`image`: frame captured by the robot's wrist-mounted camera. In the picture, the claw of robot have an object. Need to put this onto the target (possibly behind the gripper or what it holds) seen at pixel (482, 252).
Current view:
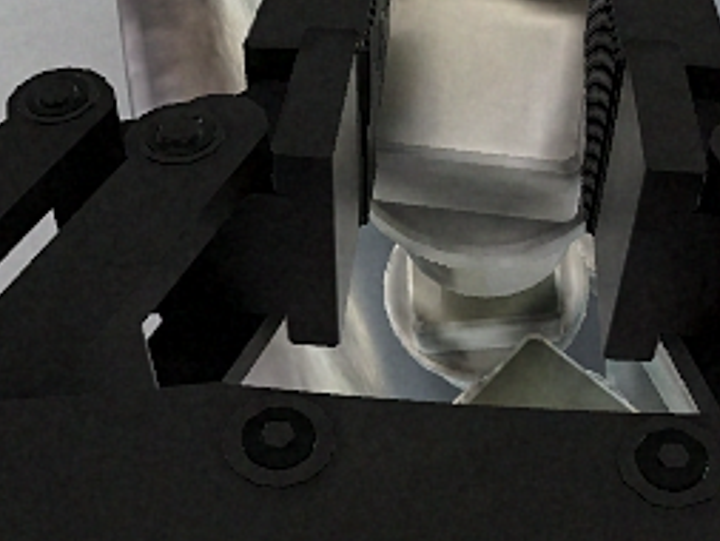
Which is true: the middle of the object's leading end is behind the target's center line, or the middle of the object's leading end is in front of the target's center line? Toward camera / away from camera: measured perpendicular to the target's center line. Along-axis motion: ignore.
In front
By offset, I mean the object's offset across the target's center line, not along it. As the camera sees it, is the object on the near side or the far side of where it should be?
the near side
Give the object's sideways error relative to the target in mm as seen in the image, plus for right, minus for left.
+0.9 mm
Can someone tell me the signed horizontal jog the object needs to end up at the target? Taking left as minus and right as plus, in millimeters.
-0.9 mm
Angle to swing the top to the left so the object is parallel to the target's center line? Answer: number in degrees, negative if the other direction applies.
1.6
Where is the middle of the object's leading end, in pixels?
x=487, y=219
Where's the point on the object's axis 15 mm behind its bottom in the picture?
x=485, y=147
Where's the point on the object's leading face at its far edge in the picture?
x=480, y=145
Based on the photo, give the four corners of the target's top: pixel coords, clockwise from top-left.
x=405, y=193, x=549, y=180, x=565, y=314, x=410, y=327
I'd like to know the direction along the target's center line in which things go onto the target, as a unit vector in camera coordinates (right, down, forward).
[0.10, 0.57, 0.82]
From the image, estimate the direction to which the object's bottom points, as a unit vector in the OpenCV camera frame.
[0.07, 0.57, 0.82]
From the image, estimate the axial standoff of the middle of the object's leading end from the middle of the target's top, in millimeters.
12.4 mm
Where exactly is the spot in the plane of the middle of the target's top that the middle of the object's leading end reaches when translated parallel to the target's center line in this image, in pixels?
x=491, y=267
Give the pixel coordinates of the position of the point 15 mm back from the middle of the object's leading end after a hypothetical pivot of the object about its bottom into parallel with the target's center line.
x=481, y=148
